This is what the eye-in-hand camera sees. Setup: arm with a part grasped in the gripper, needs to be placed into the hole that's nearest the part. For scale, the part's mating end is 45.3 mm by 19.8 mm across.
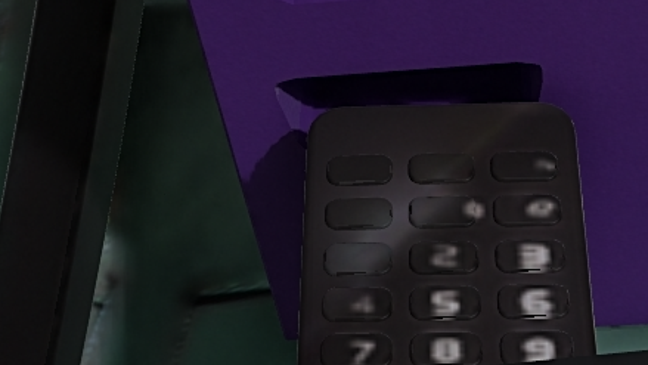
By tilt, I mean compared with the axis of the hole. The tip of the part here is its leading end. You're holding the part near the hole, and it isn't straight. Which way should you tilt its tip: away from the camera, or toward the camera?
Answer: away

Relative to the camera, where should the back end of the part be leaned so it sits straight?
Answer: Toward the camera

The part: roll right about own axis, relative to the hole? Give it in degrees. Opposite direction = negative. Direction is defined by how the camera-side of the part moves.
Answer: 4.6

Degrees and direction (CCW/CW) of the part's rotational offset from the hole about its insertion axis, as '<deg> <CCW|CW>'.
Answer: 4.6 CW

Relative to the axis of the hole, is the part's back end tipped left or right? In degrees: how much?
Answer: right, 1.2 deg

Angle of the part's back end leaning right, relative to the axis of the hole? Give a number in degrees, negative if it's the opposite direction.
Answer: 1.2

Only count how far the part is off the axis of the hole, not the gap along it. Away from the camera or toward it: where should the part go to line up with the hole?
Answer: Toward it

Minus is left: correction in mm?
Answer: -5 mm

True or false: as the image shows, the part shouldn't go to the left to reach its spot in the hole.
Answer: False

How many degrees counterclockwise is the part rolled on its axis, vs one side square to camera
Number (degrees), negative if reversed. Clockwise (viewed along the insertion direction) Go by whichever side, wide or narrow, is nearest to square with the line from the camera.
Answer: -1.0
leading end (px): (439, 135)
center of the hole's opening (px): (411, 113)
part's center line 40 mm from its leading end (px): (444, 327)
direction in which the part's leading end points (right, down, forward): [0.02, -0.84, 0.55]
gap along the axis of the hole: 3 mm
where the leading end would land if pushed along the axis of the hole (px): (439, 121)
